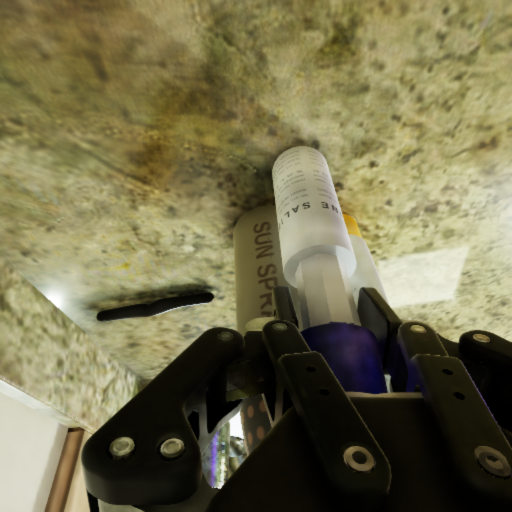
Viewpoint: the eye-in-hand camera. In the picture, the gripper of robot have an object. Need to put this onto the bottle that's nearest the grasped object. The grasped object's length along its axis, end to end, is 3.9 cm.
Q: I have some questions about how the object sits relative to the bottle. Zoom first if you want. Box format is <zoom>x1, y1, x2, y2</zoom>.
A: <zoom>280, 290, 420, 430</zoom>
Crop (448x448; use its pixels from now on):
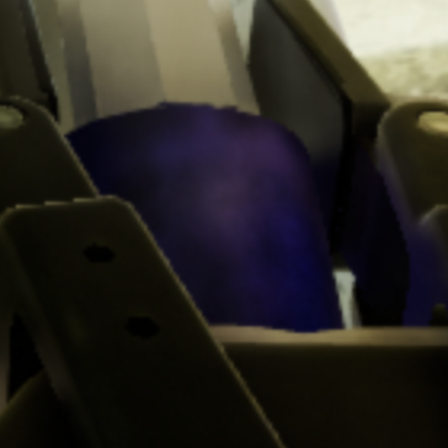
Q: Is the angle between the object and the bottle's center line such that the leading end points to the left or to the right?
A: Right
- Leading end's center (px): [167, 174]
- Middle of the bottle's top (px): [171, 149]
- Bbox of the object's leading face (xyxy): [29, 103, 309, 234]
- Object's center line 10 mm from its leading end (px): [177, 249]
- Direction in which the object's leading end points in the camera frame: [0.01, -0.75, 0.66]
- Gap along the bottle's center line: 3 mm
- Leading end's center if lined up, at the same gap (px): [176, 171]
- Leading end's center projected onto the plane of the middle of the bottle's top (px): [163, 152]
